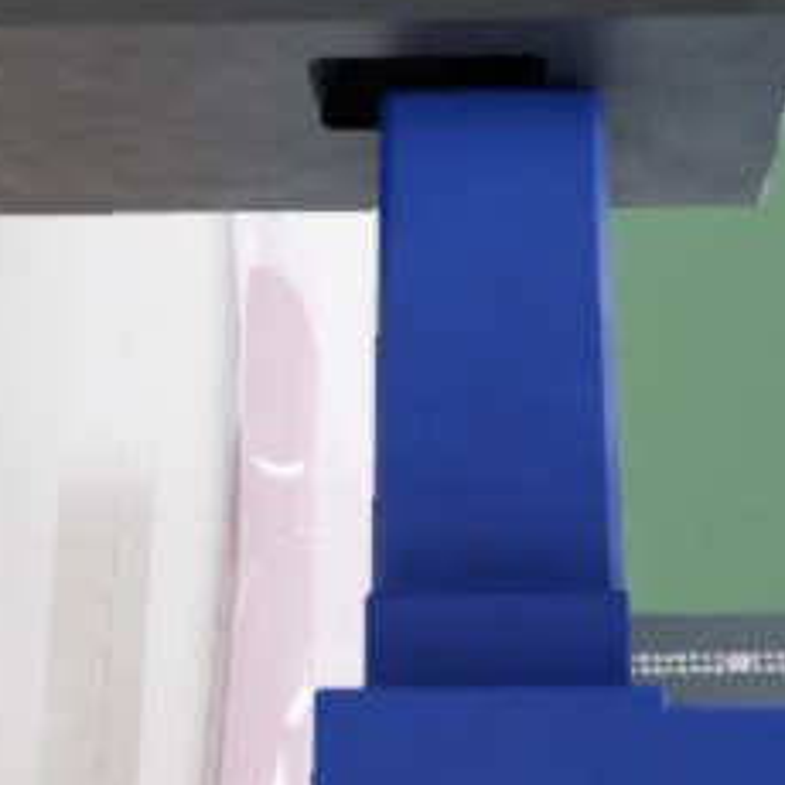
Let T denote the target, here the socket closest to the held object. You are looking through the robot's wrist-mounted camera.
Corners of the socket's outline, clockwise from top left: [305, 57], [547, 53], [545, 127], [321, 130]
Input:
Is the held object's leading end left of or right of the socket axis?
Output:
Right
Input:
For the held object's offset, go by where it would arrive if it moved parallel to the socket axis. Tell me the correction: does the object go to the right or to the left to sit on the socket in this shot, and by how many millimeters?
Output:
To the left, 5 millimeters
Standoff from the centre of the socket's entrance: 1 mm
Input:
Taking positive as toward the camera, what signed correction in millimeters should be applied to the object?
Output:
+2 mm
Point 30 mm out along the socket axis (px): [427, 449]
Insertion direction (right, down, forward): [0.00, -0.89, 0.46]
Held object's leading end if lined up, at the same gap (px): [430, 106]
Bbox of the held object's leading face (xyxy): [379, 80, 604, 147]
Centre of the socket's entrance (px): [430, 93]
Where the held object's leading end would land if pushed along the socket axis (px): [492, 102]
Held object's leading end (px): [493, 114]
